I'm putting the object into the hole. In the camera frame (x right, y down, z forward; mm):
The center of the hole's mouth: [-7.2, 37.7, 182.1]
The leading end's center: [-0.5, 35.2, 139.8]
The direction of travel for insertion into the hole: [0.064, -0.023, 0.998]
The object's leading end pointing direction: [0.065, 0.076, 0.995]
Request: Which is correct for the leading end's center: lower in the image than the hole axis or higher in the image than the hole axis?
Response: Higher

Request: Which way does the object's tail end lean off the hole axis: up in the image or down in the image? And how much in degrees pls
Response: 6° up

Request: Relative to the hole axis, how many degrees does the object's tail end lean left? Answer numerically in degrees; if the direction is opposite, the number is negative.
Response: 0

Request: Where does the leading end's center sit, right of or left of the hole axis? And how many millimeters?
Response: 9.4 mm right
